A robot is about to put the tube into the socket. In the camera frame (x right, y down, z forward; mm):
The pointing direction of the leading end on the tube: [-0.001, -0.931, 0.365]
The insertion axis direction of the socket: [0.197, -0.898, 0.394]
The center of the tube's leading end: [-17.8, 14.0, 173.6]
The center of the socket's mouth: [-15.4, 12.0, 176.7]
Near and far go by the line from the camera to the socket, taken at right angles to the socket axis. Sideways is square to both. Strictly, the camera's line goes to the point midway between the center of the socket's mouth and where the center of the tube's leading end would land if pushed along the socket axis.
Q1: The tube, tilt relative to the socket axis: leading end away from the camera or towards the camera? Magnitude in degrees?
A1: towards, 0.4 degrees
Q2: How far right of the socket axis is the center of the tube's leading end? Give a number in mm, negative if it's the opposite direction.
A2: -2.1
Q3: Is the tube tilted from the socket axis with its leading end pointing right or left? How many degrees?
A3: left, 11.6 degrees
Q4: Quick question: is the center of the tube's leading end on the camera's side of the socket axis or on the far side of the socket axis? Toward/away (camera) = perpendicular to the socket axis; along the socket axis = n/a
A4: camera's side
